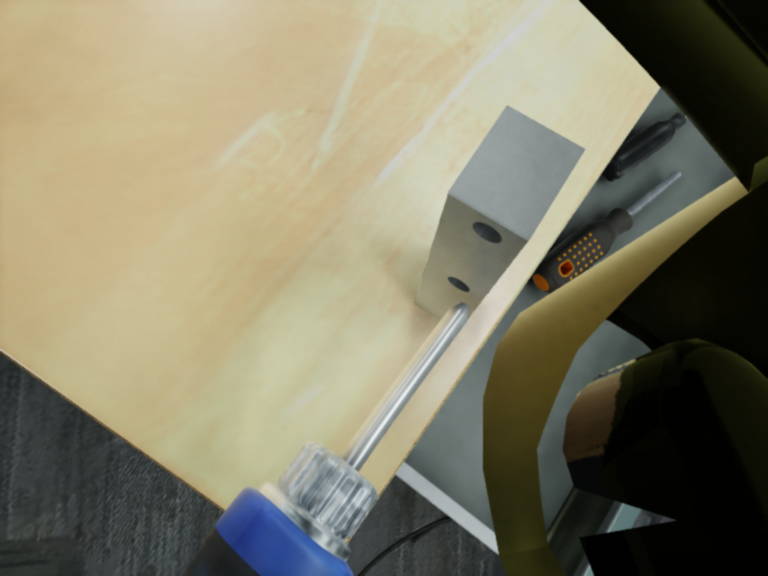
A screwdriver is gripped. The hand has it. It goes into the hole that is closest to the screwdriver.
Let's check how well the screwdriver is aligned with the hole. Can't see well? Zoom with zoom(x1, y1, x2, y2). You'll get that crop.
zoom(360, 240, 530, 410)
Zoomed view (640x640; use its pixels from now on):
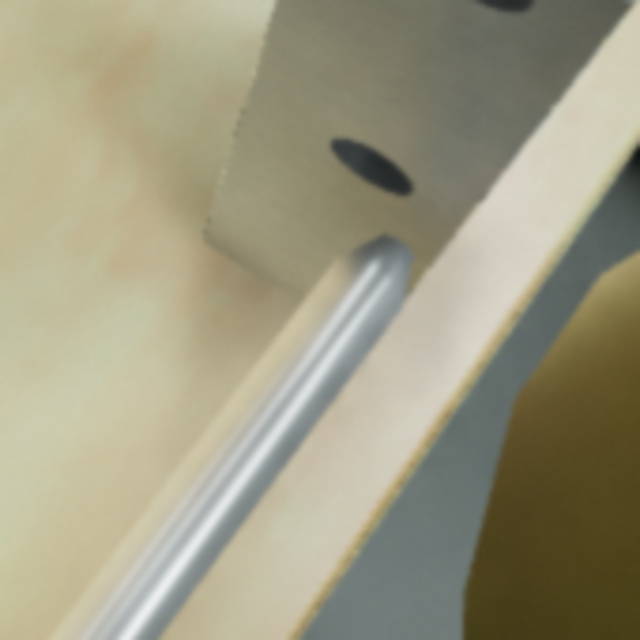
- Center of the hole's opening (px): x=371, y=166
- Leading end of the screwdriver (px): x=396, y=247
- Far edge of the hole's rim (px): x=364, y=179
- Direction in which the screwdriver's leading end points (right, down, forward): [0.60, -0.73, 0.32]
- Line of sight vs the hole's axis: 71.2°
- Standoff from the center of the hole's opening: 3.3 mm
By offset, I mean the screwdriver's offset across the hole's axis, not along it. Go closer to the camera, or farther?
Closer.
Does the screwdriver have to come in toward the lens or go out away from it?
in
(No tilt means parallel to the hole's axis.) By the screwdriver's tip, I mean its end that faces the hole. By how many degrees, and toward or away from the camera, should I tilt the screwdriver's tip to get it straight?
4.9 degrees, toward the camera.
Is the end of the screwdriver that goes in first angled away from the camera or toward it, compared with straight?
away
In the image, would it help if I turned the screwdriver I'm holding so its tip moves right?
No
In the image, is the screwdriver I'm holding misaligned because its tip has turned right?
Yes
